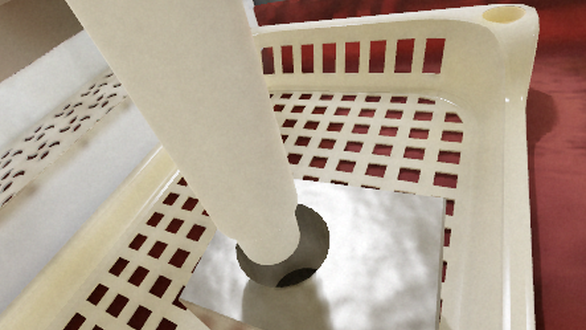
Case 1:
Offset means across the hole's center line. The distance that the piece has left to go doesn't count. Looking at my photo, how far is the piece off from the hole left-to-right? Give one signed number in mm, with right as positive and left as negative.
-2.3 mm
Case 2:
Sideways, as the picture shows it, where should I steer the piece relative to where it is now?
Further right
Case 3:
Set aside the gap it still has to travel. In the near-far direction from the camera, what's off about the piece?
It's too near the camera.
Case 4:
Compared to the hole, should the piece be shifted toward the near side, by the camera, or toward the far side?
Toward the far side, 0.9 mm.
